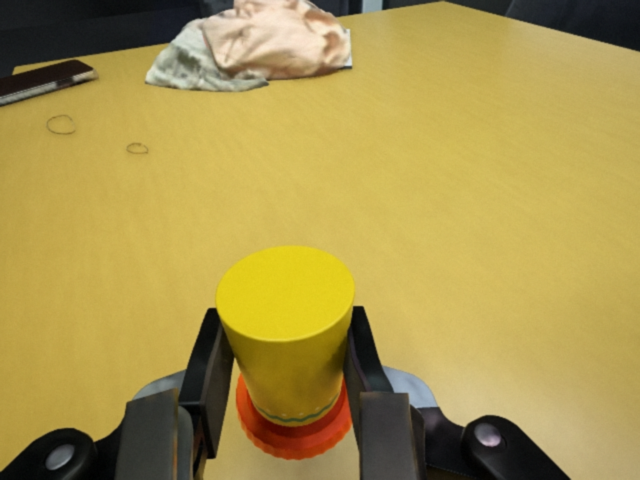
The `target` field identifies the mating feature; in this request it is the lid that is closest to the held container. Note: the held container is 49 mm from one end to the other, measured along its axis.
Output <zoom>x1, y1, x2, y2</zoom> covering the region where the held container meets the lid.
<zoom>150, 180, 450, 480</zoom>
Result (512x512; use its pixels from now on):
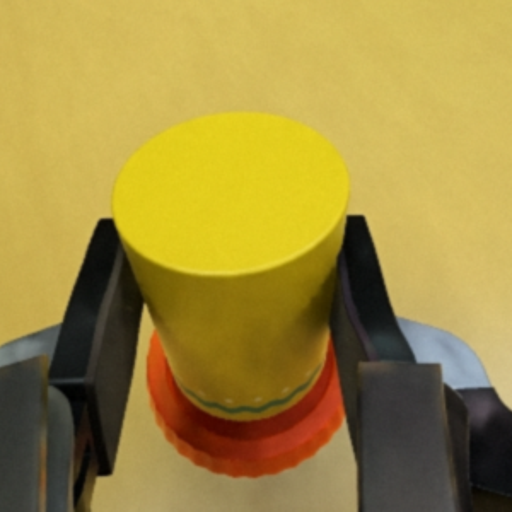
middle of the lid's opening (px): (250, 348)
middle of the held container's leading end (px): (248, 345)
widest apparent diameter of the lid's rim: 172 px
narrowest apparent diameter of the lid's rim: 158 px
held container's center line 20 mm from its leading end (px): (242, 286)
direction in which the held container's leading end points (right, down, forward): [0.03, 0.82, 0.58]
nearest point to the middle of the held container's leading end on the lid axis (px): (248, 334)
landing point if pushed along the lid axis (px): (251, 359)
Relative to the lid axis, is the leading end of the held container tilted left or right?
left
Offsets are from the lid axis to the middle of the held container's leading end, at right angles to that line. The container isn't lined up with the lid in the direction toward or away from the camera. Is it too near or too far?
Too near
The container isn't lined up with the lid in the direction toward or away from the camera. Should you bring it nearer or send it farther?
Farther
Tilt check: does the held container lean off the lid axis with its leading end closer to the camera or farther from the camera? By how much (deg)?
7.2° closer
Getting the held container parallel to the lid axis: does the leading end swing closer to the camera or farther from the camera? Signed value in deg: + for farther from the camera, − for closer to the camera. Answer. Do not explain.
7.2
